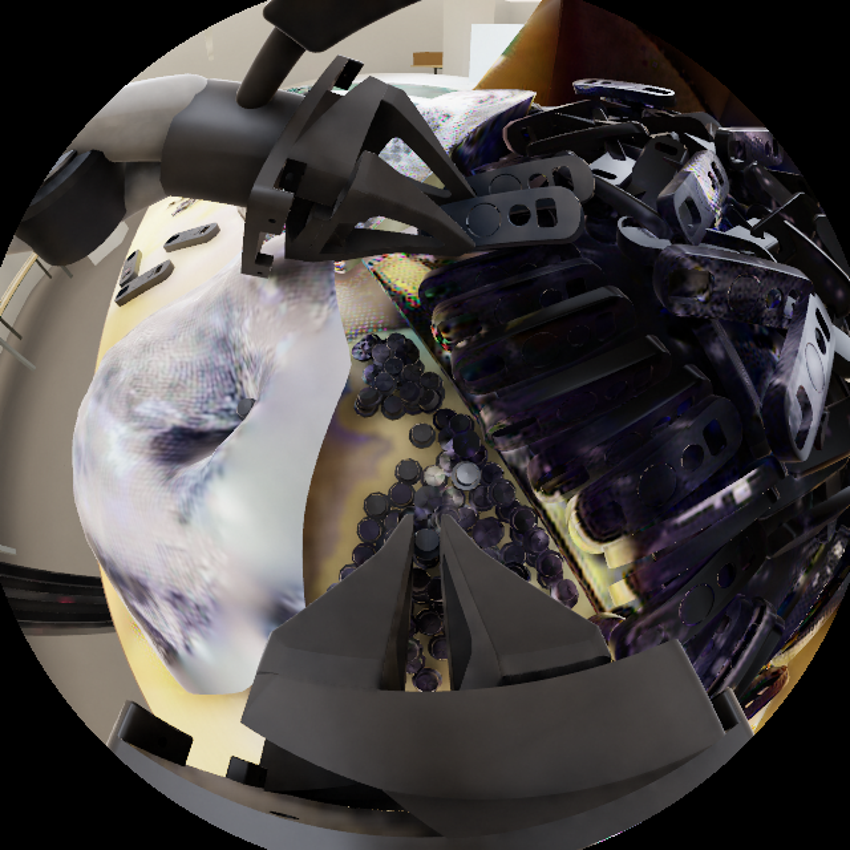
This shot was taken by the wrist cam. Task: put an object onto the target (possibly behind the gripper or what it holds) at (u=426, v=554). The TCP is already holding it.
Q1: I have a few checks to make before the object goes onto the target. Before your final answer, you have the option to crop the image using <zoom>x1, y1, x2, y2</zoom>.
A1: <zoom>360, 470, 500, 610</zoom>
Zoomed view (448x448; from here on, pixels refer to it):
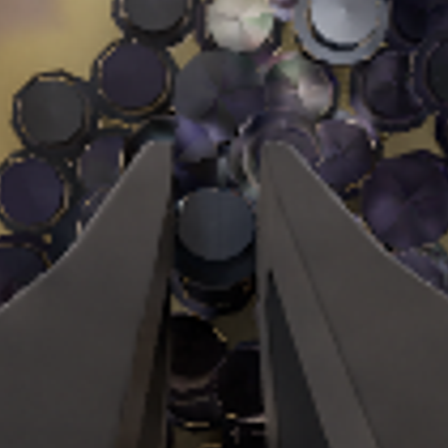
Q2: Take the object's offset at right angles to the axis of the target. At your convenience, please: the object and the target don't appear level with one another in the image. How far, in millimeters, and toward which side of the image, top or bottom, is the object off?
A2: Toward the top, 4.2 mm
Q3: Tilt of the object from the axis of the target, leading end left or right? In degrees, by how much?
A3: Left, 3°
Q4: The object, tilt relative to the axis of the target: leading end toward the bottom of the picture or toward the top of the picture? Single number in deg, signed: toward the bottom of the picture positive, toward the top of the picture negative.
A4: +21
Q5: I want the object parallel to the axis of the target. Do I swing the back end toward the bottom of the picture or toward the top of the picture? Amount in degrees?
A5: Down, 21°
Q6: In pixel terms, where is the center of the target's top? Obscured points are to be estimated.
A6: (214, 271)
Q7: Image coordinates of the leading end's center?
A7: (214, 239)
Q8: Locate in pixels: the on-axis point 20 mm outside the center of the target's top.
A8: (212, 274)
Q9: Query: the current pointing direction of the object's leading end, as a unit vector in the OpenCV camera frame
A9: [-0.03, 0.70, 0.72]
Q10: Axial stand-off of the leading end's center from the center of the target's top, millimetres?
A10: Can't tell exactly when looking along the axis: roughly 1 to 15 mm. A look from the side would help.
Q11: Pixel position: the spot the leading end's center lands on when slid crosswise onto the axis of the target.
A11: (213, 273)
